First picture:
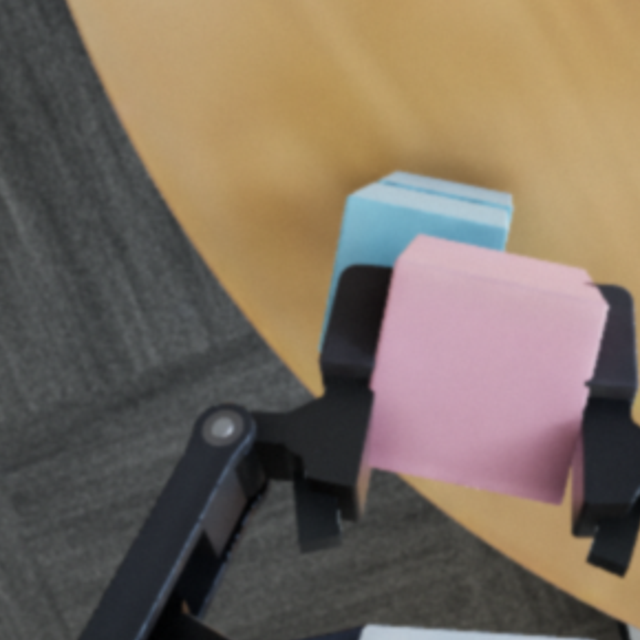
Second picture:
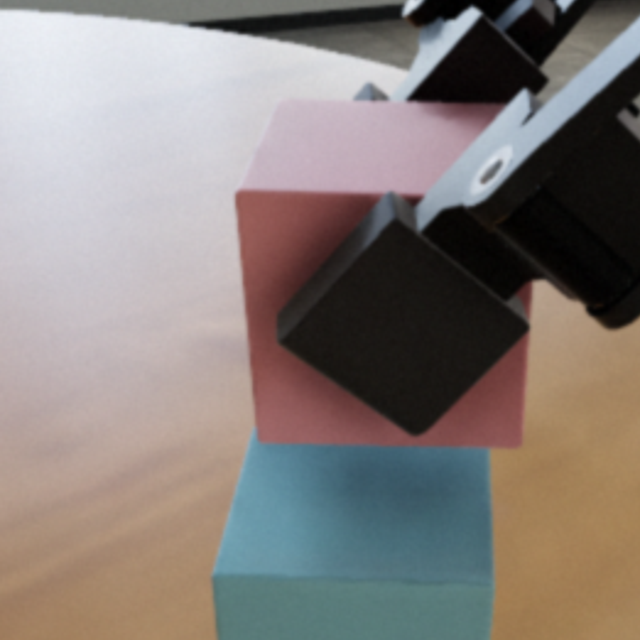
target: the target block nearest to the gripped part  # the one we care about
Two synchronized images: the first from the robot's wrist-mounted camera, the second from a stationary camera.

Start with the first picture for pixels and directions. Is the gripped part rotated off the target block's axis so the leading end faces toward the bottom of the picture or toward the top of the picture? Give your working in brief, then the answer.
Leading end at (484, 333)
30 mm back along its center line: (480, 384)
If it were straight, that would be at (479, 390)
The difference has a component of 5.5 px toward the top of the picture
At about 6.96 px/mm, that's 5.5 / 6.96 = 0.8 mm
Its tail end leans asin(0.8 / 30) = 2° that way, so its leading end points toward the bottom of the picture
Final answer: Down
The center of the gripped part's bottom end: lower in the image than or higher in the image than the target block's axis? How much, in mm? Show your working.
Leading end at (484, 333), target block at (411, 291)
Gap along the axis ≈ 7.5 mm
Pushed straight on, it lands at (485, 323)
Its miss has a component of 32.0 px toward the bottom of the picture
Scale that way ≈ 5.32 px/mm
Offset = 32.0 / 5.32 = 6.0 mm
Final answer: 6.0 mm lower
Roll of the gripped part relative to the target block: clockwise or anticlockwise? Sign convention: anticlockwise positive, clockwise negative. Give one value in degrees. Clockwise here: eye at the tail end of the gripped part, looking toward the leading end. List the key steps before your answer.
Across its leading end, its midline runs from (400, 316) to (567, 351)
Matched to the target block, that would run from (400, 316) to (567, 351)
So it's rolled about 0°
Final answer: 0
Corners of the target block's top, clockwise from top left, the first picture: (345, 193), (509, 228), (475, 386), (315, 353)
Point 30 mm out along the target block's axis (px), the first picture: (389, 334)
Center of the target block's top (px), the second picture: (363, 497)
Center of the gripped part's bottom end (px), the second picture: (396, 379)
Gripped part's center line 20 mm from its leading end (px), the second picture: (395, 228)
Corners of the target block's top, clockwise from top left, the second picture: (251, 421), (490, 431), (497, 587), (208, 577)
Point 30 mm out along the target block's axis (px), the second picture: (364, 260)
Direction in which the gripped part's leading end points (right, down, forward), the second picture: [-0.03, 0.83, 0.55]
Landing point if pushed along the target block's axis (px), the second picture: (395, 430)
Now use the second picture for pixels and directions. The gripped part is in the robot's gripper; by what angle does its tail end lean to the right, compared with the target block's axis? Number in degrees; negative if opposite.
-2
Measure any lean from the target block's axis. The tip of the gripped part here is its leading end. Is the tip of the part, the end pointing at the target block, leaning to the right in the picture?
Yes
